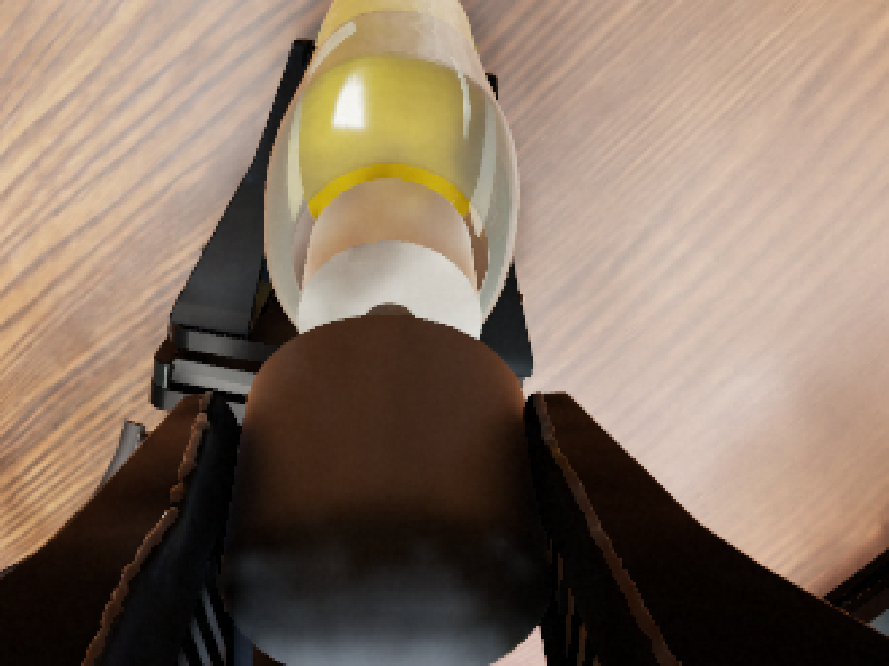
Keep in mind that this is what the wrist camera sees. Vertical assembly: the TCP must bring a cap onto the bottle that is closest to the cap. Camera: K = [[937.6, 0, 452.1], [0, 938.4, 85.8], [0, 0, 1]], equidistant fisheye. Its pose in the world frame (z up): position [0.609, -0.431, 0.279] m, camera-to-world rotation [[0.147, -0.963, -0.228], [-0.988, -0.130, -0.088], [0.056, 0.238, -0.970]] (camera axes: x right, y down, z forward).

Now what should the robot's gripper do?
Tilt the cap's back end 9° to the near side, pivoting on its leading end. Move the cap 2.2 mm to the far side. Then slide it straight on.
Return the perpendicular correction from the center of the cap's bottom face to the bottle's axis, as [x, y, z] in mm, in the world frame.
[-2.1, -0.5, 0.0]
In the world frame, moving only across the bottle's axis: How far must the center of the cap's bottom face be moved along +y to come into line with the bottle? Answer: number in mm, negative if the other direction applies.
-0.5
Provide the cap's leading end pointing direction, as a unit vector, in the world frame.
[0.15, 0.02, -0.99]
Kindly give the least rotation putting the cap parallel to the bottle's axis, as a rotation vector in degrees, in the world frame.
[-1, 8, 0]
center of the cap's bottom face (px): (386, 426)
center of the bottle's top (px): (389, 327)
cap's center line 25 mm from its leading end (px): (385, 601)
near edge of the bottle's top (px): (390, 242)
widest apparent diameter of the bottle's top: 183 px
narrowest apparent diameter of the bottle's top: 159 px
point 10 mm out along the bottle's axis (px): (389, 363)
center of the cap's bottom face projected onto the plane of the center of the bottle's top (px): (387, 314)
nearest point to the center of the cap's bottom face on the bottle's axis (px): (388, 441)
